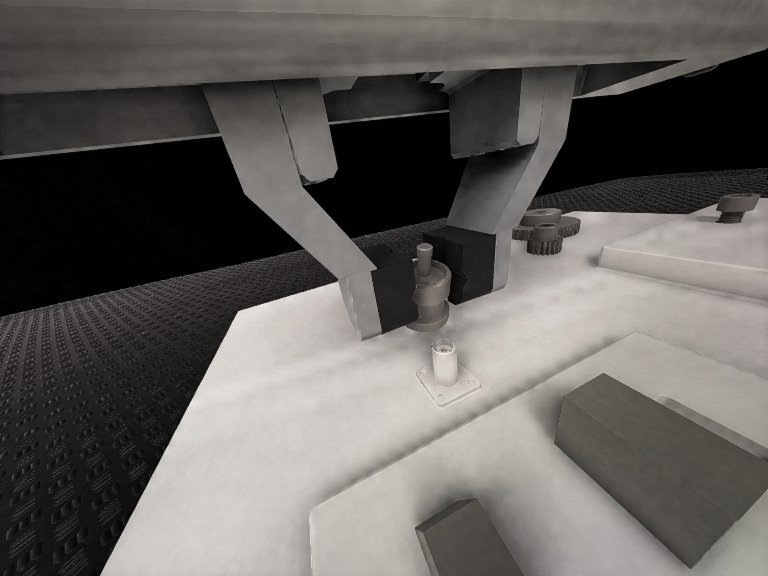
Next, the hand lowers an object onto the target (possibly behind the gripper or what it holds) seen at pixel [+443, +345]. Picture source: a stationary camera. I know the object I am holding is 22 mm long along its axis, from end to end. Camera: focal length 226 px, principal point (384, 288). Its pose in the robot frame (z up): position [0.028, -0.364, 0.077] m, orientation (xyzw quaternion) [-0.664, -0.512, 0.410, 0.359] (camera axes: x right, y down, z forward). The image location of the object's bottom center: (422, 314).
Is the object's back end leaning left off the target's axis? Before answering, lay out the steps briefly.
Bottom at (422, 314)
20 mm back along its center line: (424, 254)
If it were straight, that would be at (414, 248)
The difference has a component of 9.7 px right
At about 4.04 px/mm, that's 9.7 / 4.04 = 2.4 mm
Its back end leans asin(2.4 / 20) = 7° that way, so its bottom points left
Answer: No
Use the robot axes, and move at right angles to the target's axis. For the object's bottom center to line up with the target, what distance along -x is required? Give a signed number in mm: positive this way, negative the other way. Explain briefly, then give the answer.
Move right ≈ 5.4 mm, along [0.28, 0.96, 0.00]
Move farther from the camera ≈ 6.1 mm, along [-0.96, 0.28, 0.00]
x: 5.4 × 0.28 + 6.1 × -0.96 = -4.3 mm
Answer: +4.3
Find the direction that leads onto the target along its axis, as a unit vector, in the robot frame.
[0.00, 0.00, -1.00]
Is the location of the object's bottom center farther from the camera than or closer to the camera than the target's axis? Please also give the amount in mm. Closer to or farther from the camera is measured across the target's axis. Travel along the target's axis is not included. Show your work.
Bottom at (422, 314), target at (443, 345)
Gap along the axis ≈ 17.1 mm
Pushed straight on, it lands at (428, 358)
Its miss has a component of 12.5 px closer to the camera
Scale that way ≈ 2.04 px/mm
Offset = 12.5 / 2.04 = 6.1 mm
Answer: 6.1 mm closer
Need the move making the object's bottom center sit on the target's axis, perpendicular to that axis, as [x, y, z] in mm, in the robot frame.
[-4.4, 6.9, 0.0]
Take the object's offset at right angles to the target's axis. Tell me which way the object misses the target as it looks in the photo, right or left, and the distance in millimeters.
Left, 5.4 millimeters
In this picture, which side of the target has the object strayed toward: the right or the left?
It has strayed toward the left.
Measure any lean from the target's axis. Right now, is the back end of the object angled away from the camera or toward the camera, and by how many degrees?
Toward the camera, 12 degrees
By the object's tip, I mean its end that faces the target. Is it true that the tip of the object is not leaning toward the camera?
Yes
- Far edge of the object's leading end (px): (422, 298)
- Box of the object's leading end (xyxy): [397, 298, 448, 333]
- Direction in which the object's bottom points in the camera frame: [0.08, 0.80, 0.60]
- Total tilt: 14°
